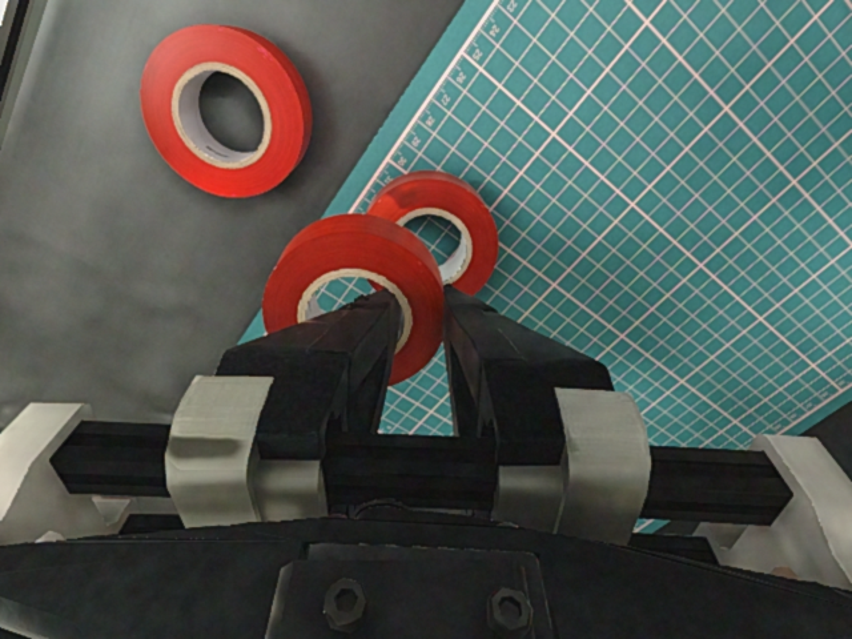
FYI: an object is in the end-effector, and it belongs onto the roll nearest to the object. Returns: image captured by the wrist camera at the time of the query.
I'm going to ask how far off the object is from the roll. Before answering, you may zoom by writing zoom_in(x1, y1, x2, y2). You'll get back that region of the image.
zoom_in(220, 0, 610, 390)
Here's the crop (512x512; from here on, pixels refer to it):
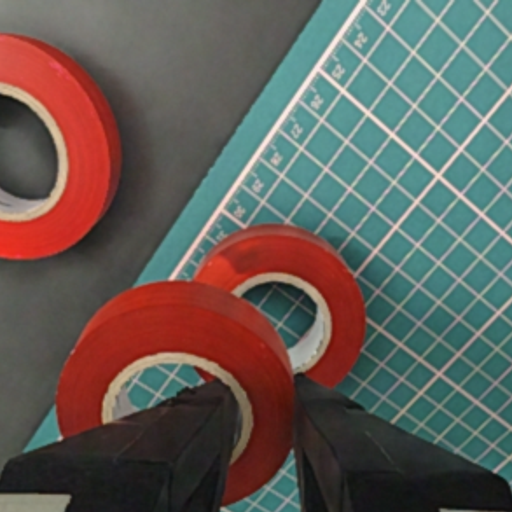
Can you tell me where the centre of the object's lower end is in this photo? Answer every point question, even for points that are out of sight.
(185, 385)
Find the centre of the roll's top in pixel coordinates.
(273, 329)
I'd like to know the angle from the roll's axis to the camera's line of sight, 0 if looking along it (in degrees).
22°
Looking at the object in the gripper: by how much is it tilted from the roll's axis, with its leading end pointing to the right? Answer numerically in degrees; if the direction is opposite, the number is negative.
-1
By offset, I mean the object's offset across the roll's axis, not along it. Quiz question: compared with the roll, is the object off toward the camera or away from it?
Away from it
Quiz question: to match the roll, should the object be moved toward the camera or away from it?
Toward it
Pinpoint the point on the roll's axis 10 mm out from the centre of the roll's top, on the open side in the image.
(274, 342)
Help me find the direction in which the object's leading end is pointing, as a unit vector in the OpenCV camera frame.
[-0.03, -0.51, 0.86]
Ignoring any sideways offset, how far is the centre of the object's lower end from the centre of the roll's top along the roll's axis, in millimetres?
39 mm
